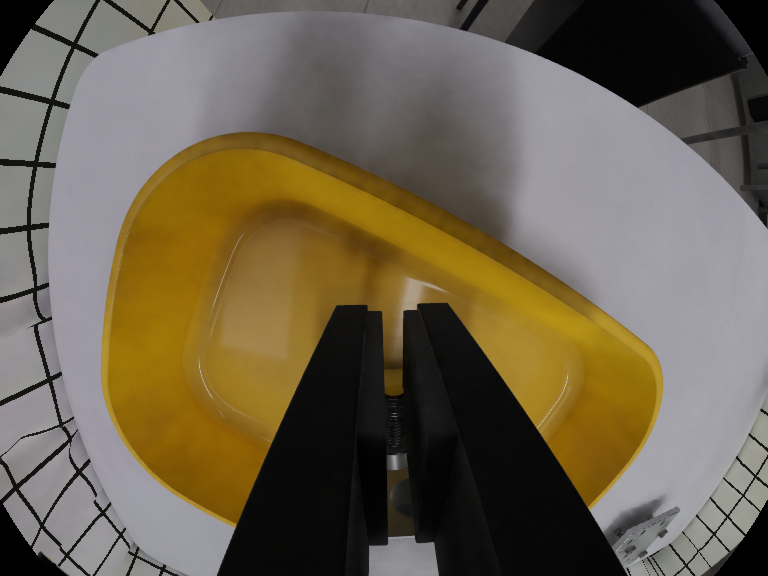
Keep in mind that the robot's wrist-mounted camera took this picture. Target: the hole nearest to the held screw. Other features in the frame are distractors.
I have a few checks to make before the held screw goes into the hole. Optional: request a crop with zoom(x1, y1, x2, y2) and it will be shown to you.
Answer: zoom(320, 350, 520, 550)
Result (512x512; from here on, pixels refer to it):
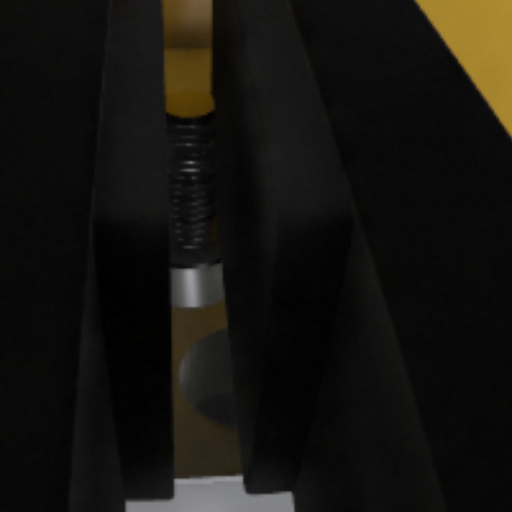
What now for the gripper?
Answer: Shift the held screw 7 mm right. Then slide it straight in.
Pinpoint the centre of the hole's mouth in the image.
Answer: (253, 375)
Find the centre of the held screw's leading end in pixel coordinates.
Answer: (189, 279)
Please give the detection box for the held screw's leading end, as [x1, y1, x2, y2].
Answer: [140, 249, 238, 311]
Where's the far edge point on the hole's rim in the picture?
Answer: (254, 325)
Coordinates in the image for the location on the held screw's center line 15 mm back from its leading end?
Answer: (189, 158)
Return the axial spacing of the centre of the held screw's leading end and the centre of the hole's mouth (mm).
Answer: 13
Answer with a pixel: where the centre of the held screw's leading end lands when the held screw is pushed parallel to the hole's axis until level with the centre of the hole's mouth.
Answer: (186, 359)
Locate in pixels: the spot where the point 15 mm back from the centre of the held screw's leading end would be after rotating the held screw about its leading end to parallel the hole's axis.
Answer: (193, 159)
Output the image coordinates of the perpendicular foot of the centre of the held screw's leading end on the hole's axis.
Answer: (262, 294)
